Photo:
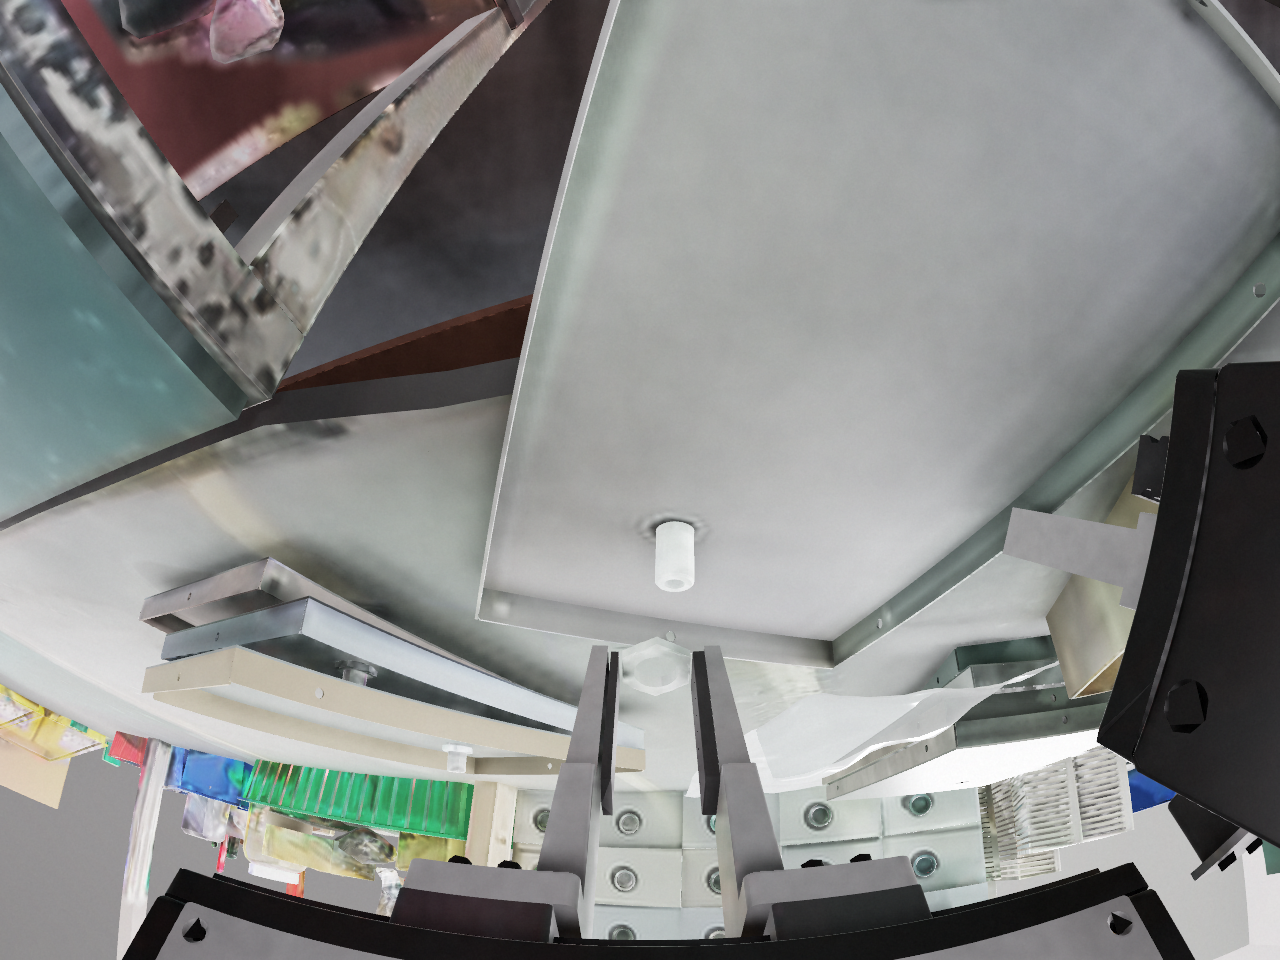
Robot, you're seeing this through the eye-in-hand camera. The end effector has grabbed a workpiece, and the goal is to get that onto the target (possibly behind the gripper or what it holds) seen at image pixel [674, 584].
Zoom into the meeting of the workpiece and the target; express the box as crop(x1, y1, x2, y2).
crop(540, 520, 740, 720)
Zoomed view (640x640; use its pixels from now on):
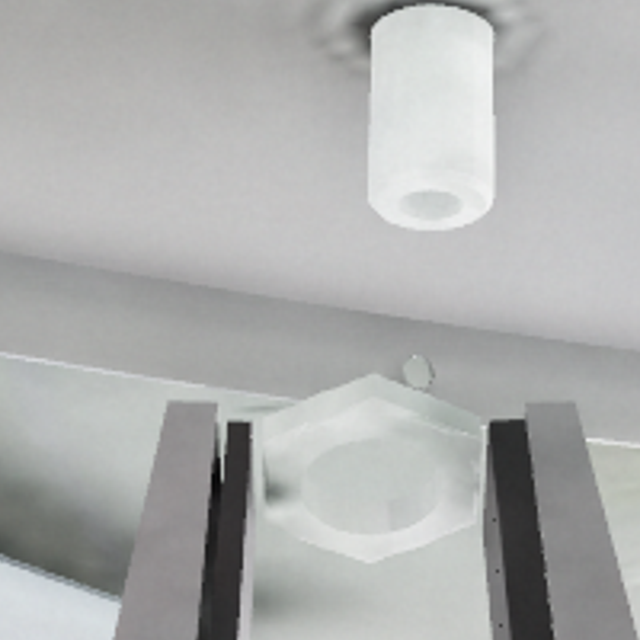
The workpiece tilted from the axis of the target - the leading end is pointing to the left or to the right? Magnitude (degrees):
Left, 3°
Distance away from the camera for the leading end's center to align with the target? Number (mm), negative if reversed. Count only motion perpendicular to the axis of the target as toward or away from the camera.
2.1
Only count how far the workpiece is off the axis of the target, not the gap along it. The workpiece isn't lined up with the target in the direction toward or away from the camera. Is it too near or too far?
Too near
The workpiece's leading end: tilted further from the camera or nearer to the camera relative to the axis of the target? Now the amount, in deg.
Further, 24°
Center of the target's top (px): [430, 205]
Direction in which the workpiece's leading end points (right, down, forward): [0.00, -0.50, 0.87]
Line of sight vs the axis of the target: 63°
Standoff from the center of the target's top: 24.1 mm
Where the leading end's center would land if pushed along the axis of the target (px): [377, 193]
